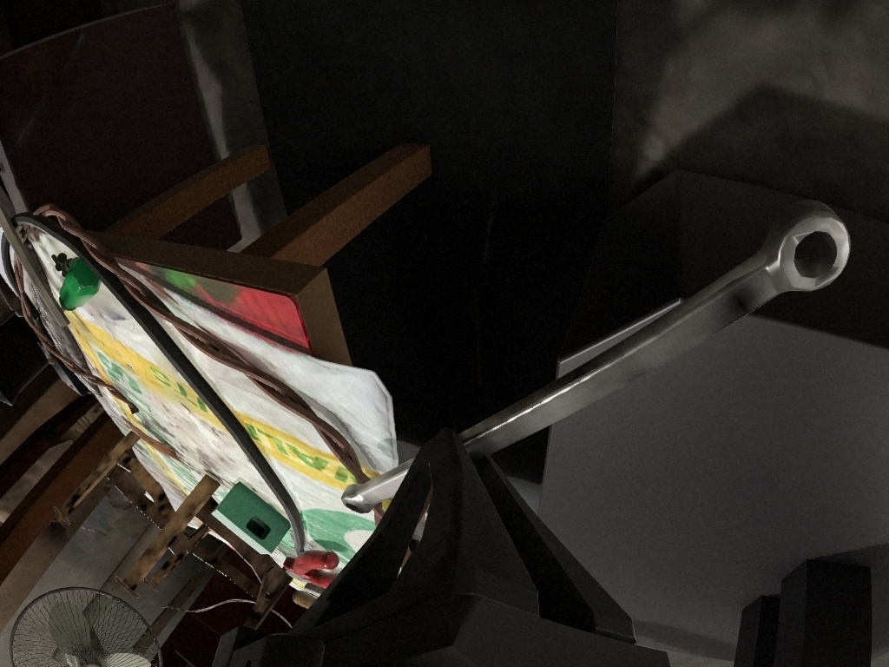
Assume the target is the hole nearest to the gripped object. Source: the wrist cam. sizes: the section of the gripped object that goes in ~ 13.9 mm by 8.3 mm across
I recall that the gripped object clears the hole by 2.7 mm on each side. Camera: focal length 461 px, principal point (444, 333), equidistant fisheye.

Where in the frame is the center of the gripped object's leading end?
(350, 502)
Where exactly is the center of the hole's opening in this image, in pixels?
(258, 527)
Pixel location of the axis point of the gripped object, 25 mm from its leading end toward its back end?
(380, 489)
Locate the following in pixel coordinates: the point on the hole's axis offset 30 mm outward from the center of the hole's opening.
(266, 525)
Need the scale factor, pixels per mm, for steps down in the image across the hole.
1.2
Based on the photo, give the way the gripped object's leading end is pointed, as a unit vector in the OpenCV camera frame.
[-0.61, 0.49, 0.62]
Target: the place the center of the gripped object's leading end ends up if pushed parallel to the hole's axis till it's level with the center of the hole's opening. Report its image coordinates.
(257, 528)
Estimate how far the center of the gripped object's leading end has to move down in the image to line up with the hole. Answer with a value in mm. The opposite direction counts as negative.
-0.3
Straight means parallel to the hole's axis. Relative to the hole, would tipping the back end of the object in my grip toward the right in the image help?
No
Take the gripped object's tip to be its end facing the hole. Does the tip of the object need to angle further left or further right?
Further right
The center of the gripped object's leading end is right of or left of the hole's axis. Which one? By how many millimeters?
0.5 mm left
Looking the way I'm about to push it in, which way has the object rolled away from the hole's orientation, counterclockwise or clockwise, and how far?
Counterclockwise, 6°.
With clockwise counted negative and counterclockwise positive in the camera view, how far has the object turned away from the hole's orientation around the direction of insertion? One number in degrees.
+6°
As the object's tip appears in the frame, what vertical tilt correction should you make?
Tip tilted up
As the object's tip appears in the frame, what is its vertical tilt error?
Tip tilted down
